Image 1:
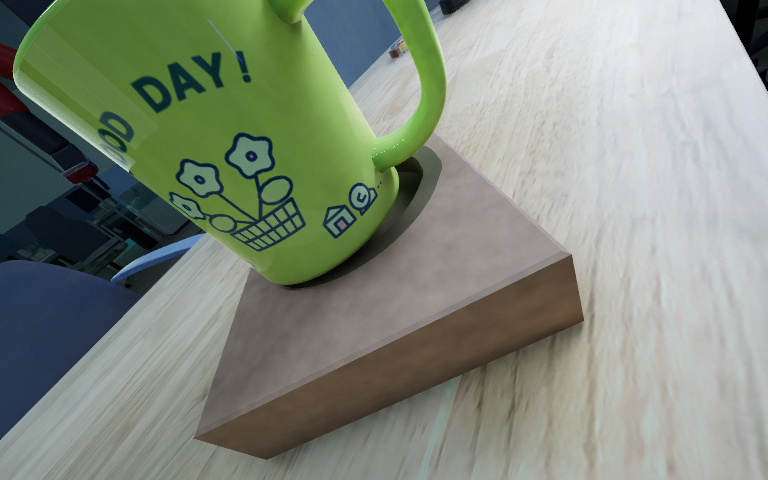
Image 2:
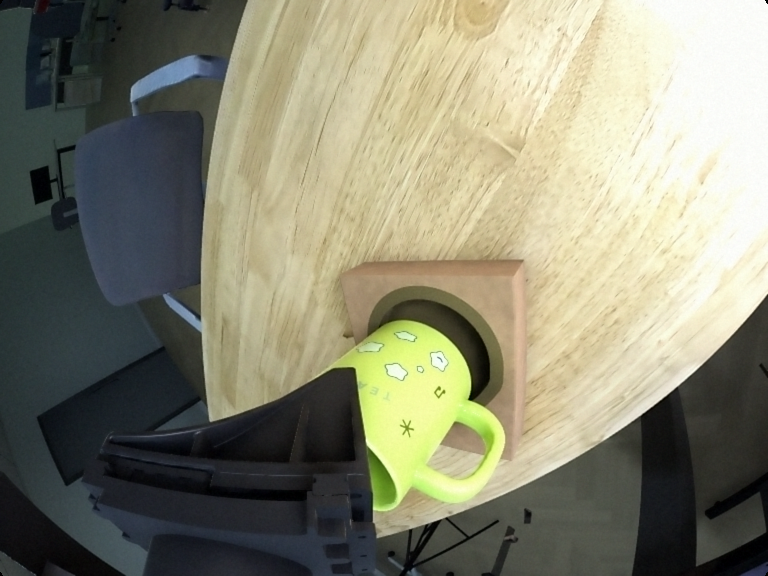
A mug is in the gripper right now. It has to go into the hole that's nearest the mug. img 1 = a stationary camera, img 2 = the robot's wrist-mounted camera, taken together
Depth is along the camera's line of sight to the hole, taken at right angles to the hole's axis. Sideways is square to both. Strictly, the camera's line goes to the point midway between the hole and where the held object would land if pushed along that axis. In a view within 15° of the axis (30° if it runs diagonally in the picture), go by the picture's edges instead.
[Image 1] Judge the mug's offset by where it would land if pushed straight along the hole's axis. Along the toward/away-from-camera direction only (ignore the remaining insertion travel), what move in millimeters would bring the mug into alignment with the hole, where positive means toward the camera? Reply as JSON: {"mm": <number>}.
{"mm": -7.2}
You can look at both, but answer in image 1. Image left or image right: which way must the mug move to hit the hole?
Image right
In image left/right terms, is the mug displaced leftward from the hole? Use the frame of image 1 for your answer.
Yes
